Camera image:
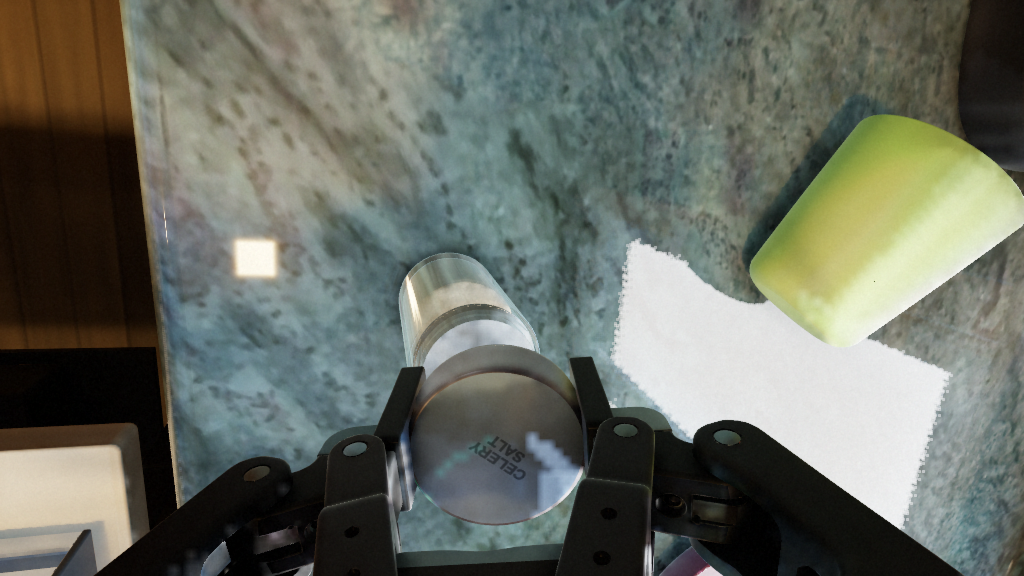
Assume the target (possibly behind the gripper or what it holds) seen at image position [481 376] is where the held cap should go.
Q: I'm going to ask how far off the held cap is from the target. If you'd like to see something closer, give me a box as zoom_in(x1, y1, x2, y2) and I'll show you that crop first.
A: zoom_in(330, 250, 610, 530)
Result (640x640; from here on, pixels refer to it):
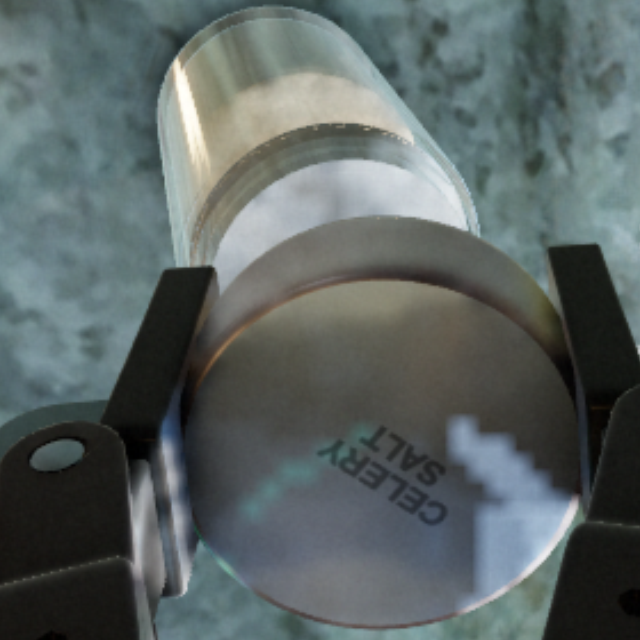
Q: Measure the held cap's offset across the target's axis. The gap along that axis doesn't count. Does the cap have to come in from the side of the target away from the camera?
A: Yes
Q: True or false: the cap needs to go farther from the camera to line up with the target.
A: False
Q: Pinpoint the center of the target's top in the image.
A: (345, 288)
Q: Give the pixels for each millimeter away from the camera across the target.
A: 6.5
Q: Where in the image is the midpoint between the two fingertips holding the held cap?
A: (385, 311)
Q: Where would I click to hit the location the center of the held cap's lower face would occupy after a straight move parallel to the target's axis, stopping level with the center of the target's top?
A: (344, 299)
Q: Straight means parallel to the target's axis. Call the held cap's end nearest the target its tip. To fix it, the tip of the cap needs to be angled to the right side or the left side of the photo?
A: It needs to be angled to the left side.
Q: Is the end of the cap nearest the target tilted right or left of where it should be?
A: right
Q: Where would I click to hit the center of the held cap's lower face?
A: (382, 390)
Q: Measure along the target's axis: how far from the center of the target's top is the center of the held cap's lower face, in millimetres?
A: 24.7 mm
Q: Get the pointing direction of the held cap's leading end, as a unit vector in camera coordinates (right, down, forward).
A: [-0.01, -0.28, 0.96]
